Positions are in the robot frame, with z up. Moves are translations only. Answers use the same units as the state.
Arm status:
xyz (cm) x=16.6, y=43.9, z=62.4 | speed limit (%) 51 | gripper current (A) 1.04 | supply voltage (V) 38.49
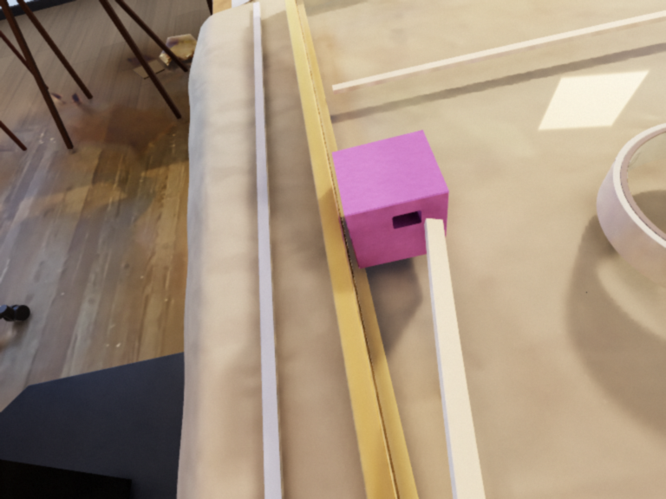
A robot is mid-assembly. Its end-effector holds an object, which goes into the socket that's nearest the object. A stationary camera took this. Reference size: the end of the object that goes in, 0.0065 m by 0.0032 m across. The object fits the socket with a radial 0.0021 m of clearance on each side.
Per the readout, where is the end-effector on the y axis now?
43.9 cm
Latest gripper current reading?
1.04 A
